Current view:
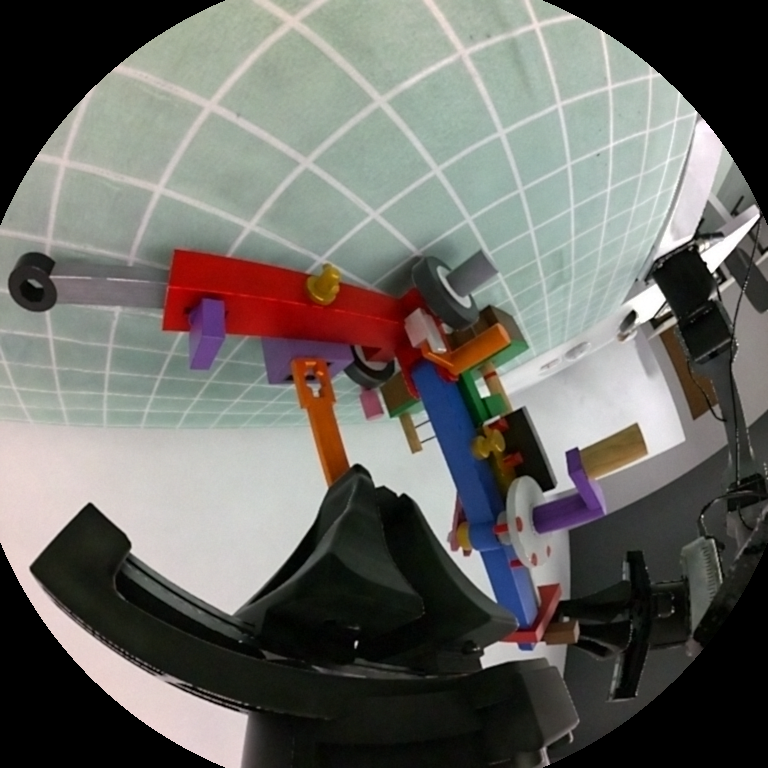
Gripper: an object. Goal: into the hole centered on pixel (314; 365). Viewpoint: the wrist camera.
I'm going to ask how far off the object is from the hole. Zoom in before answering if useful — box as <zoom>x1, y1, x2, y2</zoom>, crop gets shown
<zoom>220, 330, 400, 510</zoom>
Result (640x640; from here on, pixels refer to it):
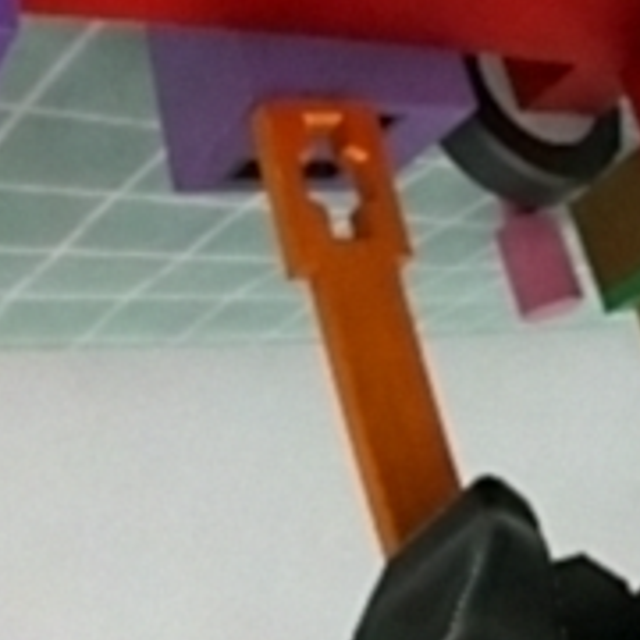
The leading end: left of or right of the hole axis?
left
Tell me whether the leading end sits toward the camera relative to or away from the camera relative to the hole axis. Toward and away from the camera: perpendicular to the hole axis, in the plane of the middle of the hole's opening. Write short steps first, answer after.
Leading end at (313, 109), hole at (335, 125)
Gap along the axis ≈ 2.9 mm
Pushed straight in, it lands at (308, 92)
Its miss has a component of 37.9 px toward the camera
Scale that way ≈ 2.86 px/mm
Offset = 37.9 / 2.86 = 13.3 mm
Answer: toward
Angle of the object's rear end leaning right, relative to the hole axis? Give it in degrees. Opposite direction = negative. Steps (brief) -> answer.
Leading end at (313, 109)
50 mm back along its center line: (400, 446)
If it were straight, that would be at (407, 444)
The difference has a component of 6.3 px left
At about 7.58 px/mm, that's 6.3 / 7.58 = 0.8 mm
Its rear end leans asin(0.8 / 50) = 1° that way, so its leading end points right
Answer: -1
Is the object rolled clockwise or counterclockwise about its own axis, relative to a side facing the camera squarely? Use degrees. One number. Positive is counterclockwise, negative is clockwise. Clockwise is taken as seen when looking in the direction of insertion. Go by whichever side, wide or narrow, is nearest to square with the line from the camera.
-30
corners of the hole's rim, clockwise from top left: (291, 111), (398, 116), (375, 137), (270, 134)
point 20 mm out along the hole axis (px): (367, 241)
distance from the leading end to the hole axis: 13.6 mm
